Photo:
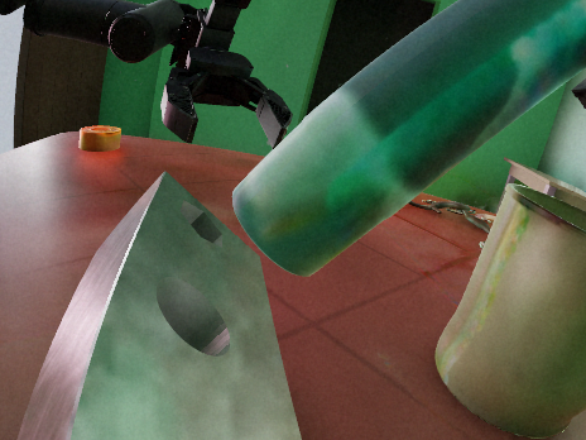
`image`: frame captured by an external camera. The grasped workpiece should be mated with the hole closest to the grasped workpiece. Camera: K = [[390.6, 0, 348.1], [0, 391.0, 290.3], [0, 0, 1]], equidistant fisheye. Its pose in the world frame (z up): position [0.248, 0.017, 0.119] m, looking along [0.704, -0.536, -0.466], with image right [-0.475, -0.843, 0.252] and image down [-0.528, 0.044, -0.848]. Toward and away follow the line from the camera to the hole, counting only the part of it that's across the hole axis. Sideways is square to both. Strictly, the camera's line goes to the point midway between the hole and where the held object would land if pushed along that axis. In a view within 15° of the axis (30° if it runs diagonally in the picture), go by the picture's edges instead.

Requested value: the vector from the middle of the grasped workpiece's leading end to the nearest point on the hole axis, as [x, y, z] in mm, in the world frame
[10.1, -7.4, -3.8]
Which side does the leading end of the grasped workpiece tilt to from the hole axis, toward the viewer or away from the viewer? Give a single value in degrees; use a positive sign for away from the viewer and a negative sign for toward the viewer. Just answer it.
8
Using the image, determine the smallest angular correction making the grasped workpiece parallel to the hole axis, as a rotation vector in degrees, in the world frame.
[4, 5, 4]
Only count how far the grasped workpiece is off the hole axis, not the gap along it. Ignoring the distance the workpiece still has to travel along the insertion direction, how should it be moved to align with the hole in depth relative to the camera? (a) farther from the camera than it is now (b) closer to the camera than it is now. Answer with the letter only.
a
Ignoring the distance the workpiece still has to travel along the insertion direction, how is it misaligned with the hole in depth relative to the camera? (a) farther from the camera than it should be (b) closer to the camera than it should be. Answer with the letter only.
b
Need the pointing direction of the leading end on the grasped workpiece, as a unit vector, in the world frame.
[0.25, 0.52, -0.82]
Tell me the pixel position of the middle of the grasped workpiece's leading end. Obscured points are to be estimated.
(272, 232)
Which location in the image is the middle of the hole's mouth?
(194, 315)
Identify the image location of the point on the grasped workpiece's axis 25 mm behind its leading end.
(386, 135)
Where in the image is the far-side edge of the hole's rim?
(209, 300)
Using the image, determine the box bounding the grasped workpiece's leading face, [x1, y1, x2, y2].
[228, 189, 311, 279]
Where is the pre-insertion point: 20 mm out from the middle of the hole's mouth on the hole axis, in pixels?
(257, 256)
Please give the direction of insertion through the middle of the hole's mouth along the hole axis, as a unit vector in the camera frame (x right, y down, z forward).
[-0.77, 0.62, 0.15]
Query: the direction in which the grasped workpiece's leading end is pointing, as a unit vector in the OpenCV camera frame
[-0.76, 0.59, 0.28]
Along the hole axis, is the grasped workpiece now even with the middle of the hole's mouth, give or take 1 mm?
No
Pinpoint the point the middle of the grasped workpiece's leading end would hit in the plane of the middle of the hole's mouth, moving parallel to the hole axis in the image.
(167, 331)
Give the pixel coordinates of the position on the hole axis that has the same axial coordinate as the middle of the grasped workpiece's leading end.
(287, 230)
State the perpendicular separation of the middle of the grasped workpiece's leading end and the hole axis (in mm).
13
